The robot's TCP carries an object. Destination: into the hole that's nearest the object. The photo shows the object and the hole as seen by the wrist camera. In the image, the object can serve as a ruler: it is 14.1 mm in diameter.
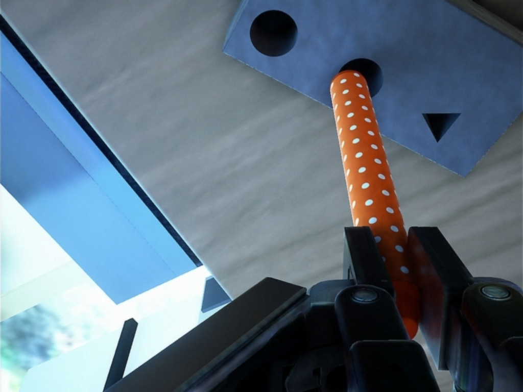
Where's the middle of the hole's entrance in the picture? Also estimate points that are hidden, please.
(359, 80)
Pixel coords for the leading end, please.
(347, 85)
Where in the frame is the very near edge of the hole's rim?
(356, 58)
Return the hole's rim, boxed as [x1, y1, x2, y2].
[336, 58, 383, 101]
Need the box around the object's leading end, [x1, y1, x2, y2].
[329, 69, 366, 100]
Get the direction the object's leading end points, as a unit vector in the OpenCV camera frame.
[-0.01, -0.65, 0.76]
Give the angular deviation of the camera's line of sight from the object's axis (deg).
32
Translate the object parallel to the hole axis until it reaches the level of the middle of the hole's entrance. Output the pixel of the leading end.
(346, 78)
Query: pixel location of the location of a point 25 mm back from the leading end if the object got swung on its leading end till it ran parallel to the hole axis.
(352, 114)
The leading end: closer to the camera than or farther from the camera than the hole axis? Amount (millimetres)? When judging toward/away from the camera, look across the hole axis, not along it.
1.8 mm closer
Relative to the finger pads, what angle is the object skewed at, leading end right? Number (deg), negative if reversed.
-1
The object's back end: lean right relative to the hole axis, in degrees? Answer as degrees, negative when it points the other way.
1
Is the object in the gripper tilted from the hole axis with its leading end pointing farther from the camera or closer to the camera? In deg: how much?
7° closer
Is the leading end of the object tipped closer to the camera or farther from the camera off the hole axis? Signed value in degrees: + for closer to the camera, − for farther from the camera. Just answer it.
7
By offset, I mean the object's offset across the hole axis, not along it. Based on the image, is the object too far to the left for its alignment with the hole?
Yes
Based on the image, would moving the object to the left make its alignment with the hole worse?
Yes
